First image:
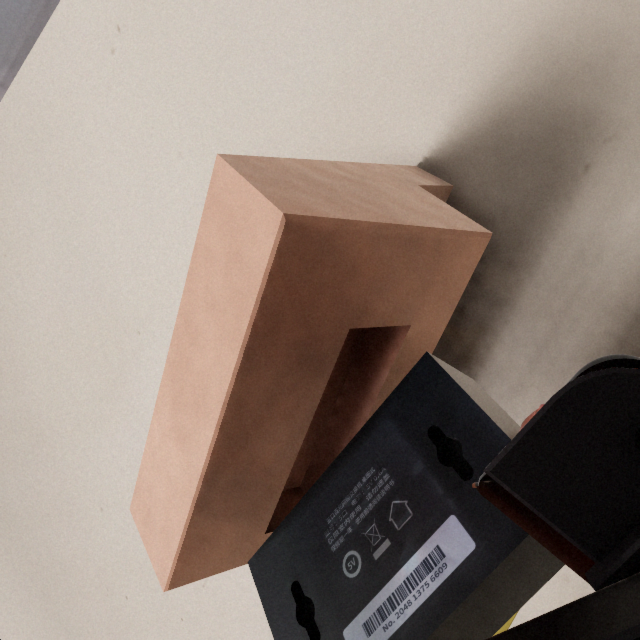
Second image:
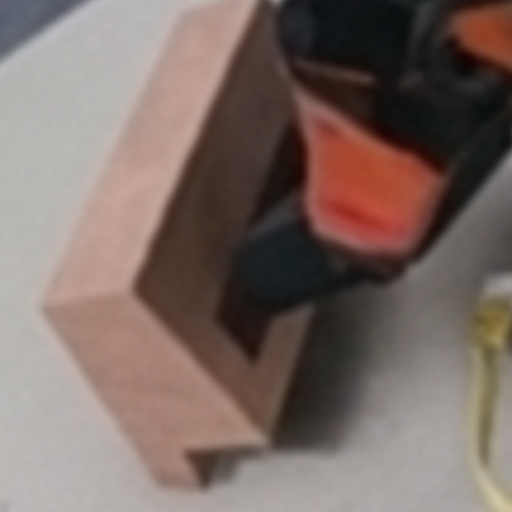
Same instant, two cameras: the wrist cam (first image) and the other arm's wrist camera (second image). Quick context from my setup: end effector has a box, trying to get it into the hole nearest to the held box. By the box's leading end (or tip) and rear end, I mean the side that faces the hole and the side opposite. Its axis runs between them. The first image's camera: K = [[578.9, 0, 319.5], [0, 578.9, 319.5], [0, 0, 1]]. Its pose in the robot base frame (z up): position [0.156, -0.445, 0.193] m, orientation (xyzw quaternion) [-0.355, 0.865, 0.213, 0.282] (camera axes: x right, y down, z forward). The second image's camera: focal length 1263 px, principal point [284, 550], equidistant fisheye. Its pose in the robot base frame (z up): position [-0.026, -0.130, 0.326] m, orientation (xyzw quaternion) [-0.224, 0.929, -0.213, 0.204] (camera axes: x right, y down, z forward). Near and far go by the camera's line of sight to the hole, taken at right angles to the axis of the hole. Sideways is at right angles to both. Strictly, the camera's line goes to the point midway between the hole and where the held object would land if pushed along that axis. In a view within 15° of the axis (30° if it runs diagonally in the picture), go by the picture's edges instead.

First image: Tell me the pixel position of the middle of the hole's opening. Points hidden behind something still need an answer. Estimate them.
[333, 436]
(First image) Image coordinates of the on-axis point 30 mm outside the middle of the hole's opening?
[391, 510]
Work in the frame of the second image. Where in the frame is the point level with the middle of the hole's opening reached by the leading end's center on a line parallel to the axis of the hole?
[271, 228]
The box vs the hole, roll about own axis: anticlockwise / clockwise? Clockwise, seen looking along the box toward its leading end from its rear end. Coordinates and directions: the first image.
clockwise
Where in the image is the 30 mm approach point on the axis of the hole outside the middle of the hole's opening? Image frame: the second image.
[357, 219]
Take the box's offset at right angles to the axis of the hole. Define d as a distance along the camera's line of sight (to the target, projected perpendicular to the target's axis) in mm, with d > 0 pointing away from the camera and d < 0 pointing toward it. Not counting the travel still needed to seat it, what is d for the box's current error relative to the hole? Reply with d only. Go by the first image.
-2
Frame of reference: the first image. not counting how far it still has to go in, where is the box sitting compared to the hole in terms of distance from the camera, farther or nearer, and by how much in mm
nearer, 2 mm
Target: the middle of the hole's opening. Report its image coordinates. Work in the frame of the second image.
[273, 235]
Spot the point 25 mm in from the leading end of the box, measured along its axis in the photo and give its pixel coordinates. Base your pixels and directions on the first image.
[401, 540]
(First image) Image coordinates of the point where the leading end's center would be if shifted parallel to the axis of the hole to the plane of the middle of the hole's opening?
[329, 434]
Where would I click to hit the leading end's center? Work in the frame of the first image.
[359, 471]
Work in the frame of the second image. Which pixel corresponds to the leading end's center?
[315, 220]
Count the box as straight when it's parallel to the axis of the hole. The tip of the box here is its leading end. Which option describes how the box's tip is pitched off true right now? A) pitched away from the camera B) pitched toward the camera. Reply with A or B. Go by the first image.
A
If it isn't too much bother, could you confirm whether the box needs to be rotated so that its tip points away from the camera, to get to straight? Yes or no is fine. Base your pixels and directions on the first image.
No
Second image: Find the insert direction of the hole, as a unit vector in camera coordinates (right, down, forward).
[-0.83, 0.02, 0.56]
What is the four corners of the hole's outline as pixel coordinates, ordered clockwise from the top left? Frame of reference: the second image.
[289, 116], [325, 166], [255, 367], [212, 317]
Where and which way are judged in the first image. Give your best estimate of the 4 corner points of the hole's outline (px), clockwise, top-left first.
[349, 328], [411, 325], [320, 516], [264, 534]
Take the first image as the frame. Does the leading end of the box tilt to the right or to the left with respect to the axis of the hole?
right
